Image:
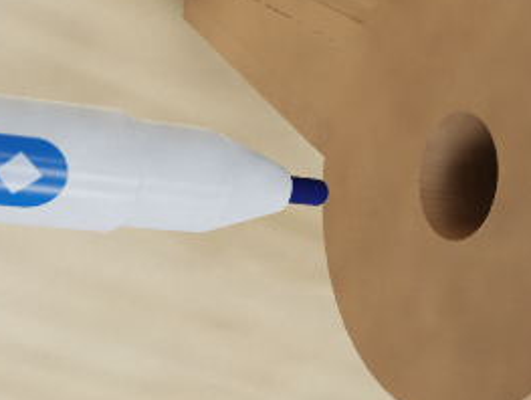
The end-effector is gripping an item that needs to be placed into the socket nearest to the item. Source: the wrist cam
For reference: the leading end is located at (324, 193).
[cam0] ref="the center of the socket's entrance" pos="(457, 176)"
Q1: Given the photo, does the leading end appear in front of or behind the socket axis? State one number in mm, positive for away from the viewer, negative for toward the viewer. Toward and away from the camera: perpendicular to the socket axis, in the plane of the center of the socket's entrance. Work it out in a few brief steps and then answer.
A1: Leading end at (324, 193), socket at (457, 176)
Gap along the axis ≈ 11.7 mm
Pushed straight in, it lands at (432, 202)
Its miss has a component of 22.2 px away from the viewer
Scale that way ≈ 6.72 px/mm
Offset = 22.2 / 6.72 = 3.3 mm
So: +3.3
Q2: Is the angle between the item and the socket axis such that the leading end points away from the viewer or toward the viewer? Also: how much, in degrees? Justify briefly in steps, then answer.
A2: If it were straight, the item would be seen about 57° from end-on
It's seen about 53° from end-on
Its back end leans 57 - 53 = 4° toward the viewer, so its leading end points away from the viewer
So: away, 4°
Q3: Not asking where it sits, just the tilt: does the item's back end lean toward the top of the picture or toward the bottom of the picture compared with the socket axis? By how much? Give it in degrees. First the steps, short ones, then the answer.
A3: Leading end at (324, 193)
30 mm back along its center line: (26, 161)
If it were straight, that would be at (14, 166)
The difference has a component of 6.0 px toward the top of the picture
At about 12.48 px/mm, that's 6.0 / 12.48 = 0.5 mm
Its back end leans asin(0.5 / 30) = 1° that way, so its leading end points toward the bottom of the picture
So: up, 1°
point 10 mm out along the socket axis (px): (364, 167)
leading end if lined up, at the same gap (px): (348, 165)
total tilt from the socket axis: 4°
